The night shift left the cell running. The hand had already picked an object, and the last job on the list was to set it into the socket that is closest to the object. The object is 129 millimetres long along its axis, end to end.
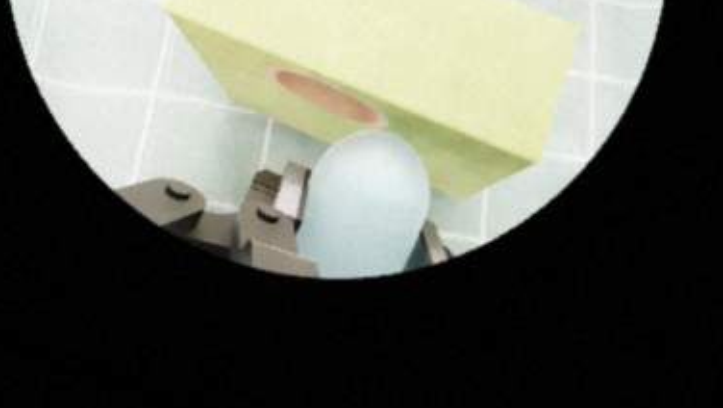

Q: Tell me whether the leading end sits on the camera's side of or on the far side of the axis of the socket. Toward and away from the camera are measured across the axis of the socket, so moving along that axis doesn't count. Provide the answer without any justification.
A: camera's side
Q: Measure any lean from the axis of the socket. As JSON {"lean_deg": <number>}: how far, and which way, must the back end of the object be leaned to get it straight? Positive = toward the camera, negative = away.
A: {"lean_deg": 23}
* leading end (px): [395, 135]
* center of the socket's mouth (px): [326, 98]
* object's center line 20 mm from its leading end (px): [364, 205]
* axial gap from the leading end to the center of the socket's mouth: 4.1 mm
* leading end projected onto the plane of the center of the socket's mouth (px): [401, 120]
